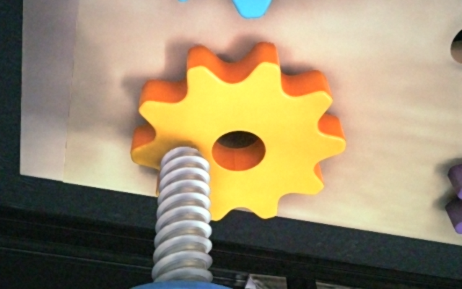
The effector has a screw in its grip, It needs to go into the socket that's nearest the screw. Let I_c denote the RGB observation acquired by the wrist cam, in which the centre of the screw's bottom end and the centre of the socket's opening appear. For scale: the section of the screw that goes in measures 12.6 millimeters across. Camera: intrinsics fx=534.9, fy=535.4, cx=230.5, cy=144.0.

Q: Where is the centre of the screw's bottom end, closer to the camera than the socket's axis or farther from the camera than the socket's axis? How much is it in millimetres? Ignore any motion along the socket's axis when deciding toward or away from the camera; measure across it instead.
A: 2 mm farther

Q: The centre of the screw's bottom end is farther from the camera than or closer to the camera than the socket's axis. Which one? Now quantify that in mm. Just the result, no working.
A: 2 mm farther

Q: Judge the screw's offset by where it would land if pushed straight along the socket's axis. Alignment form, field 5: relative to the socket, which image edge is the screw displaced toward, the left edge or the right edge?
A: Left edge

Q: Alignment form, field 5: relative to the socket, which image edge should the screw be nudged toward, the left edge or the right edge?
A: Right edge
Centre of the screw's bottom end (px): (182, 162)
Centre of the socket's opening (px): (238, 151)
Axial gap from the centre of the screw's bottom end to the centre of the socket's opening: 2 mm
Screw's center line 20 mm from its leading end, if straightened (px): (179, 223)
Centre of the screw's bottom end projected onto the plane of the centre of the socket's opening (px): (183, 157)
